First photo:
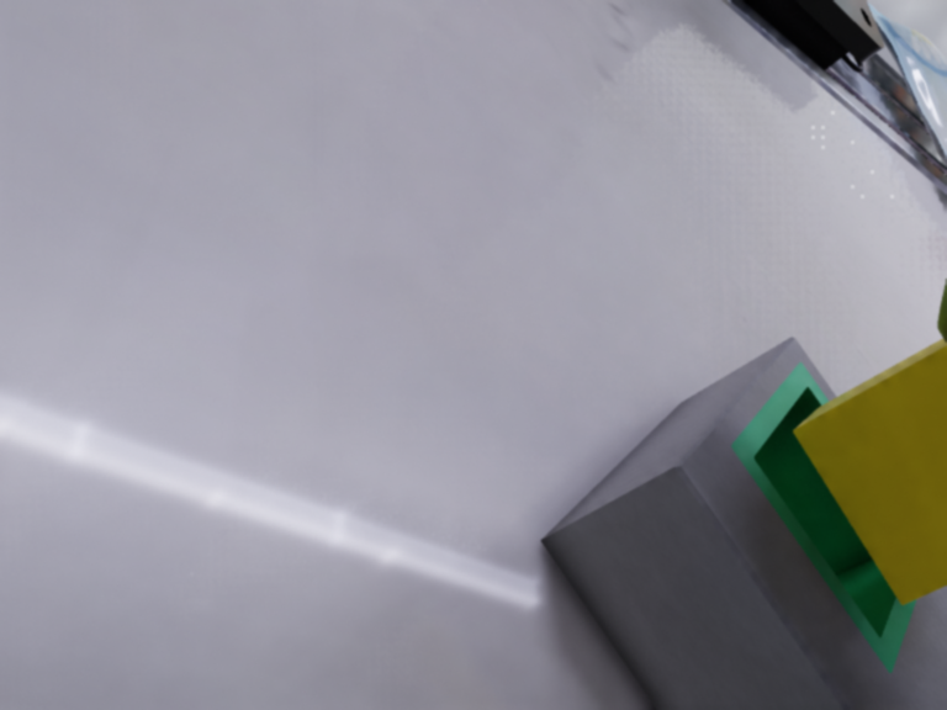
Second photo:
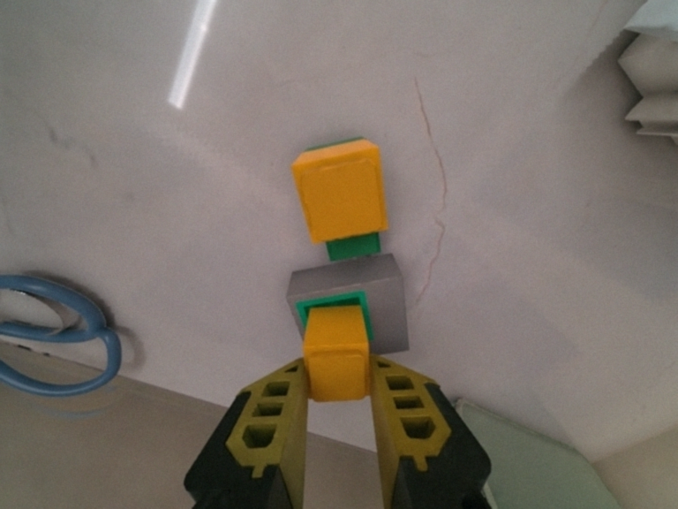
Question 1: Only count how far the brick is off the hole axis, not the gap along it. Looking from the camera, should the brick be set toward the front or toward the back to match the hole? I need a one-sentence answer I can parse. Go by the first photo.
It should be set toward the back.
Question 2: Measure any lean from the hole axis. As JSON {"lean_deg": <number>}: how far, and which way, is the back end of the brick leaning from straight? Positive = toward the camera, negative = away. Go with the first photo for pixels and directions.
{"lean_deg": -12}
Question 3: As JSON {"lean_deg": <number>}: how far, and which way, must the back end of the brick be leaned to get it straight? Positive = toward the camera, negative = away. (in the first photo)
{"lean_deg": 12}
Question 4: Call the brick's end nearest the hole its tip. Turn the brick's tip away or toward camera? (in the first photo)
away
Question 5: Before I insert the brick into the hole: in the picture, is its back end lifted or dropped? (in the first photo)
Lifted
